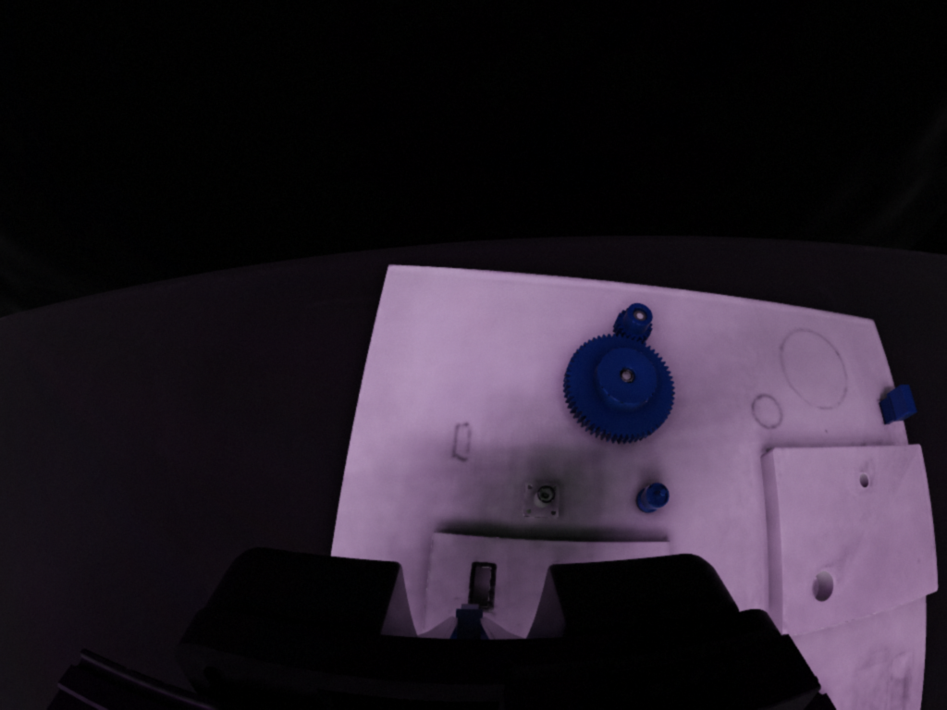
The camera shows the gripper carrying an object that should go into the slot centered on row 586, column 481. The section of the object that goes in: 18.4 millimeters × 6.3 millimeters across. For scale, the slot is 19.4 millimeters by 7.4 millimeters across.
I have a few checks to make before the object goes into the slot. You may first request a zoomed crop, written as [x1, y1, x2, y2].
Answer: [400, 520, 590, 710]
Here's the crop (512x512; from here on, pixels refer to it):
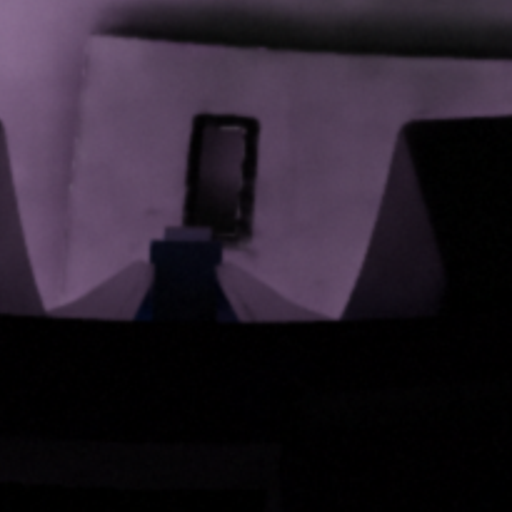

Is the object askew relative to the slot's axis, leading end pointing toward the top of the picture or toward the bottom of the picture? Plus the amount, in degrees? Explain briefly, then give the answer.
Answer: Leading end at (187, 287)
10 mm back along its center line: (185, 310)
If it were straight, that would be at (186, 294)
The difference has a component of 16.3 px toward the bottom of the picture
At about 7.17 px/mm, that's 16.3 / 7.17 = 2.3 mm
Its back end leans asin(2.3 / 10) = 13° that way, so its leading end points toward the top of the picture
Final answer: 13 deg up

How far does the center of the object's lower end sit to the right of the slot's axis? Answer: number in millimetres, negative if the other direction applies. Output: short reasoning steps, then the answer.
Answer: Leading end at (187, 287), slot at (220, 181)
Gap along the axis ≈ 38.2 mm
Pushed straight in, it lands at (189, 265)
Its miss has a component of 31.2 px to the left
Scale that way ≈ 5.96 px/mm
Offset = 31.2 / 5.96 = 5.2 mm
Final answer: -5.2

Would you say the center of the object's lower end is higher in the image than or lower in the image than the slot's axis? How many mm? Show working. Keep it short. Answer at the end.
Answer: Leading end at (187, 287), slot at (220, 181)
Gap along the axis ≈ 38.2 mm
Pushed straight in, it lands at (189, 265)
Its miss has a component of 84.5 px toward the bottom of the picture
Scale that way ≈ 5.64 px/mm
Offset = 84.5 / 5.64 = 15.0 mm
Final answer: 15.0 mm lower

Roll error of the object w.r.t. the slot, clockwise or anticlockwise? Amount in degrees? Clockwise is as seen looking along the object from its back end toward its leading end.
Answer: 4 deg anticlockwise

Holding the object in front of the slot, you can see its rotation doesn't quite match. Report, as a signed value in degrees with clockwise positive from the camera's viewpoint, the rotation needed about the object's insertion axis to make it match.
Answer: +4 degrees
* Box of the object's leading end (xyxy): [163, 226, 210, 345]
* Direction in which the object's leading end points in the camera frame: [0.01, 0.26, 0.97]
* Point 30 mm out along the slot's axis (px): (223, 183)
